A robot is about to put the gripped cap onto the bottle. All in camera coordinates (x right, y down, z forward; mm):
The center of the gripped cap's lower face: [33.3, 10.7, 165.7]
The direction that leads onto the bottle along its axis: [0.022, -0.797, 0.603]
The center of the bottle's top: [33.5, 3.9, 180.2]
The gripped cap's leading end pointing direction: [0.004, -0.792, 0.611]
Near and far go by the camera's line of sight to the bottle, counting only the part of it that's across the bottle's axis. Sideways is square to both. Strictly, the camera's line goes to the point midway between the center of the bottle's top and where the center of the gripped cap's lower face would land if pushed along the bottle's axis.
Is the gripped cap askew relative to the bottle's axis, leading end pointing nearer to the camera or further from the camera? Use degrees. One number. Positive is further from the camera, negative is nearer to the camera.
0.3
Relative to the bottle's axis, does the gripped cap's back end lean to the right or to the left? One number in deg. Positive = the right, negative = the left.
1.1
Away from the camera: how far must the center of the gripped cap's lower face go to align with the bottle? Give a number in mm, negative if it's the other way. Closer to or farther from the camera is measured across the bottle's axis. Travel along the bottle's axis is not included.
7.4
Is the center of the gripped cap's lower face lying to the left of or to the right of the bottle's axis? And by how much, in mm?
Right, 1.7 mm
